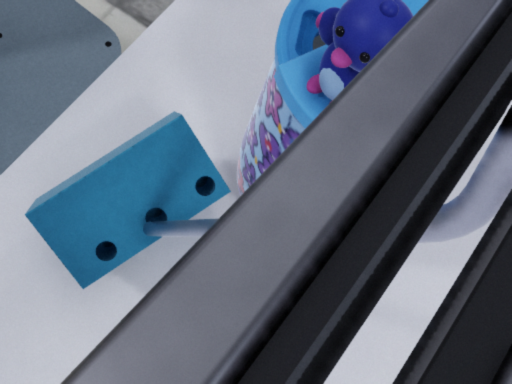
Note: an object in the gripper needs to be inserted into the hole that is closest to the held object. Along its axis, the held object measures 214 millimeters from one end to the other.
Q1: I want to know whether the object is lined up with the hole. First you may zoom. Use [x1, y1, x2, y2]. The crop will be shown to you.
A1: [100, 190, 200, 290]
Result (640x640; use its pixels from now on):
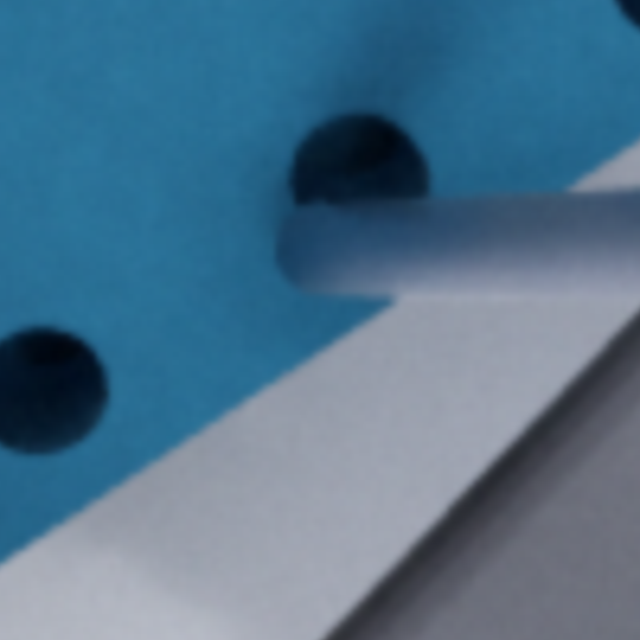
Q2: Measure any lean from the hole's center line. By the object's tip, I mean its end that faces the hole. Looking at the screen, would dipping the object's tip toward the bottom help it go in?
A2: No
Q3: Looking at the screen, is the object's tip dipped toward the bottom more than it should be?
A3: Yes
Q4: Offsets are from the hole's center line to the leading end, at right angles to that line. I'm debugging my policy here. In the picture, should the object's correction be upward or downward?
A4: Upward
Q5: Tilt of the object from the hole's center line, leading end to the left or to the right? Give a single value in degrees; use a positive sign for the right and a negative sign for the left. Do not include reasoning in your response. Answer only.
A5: -15
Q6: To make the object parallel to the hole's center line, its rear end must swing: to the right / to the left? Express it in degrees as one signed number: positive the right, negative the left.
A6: -15
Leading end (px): [319, 249]
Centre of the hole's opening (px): [361, 181]
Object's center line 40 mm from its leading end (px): [545, 224]
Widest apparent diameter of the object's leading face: 93 px
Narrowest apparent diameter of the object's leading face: 90 px
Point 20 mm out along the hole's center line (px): [383, 257]
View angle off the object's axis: 17°
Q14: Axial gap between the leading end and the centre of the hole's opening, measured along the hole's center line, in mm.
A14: Can't tell exactly from nearly end-on: probably 0 to 15 mm. A side view would settle it.
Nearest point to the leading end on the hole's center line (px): [366, 199]
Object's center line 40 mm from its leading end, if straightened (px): [362, 436]
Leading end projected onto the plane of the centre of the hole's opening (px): [315, 229]
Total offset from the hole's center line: 4 mm
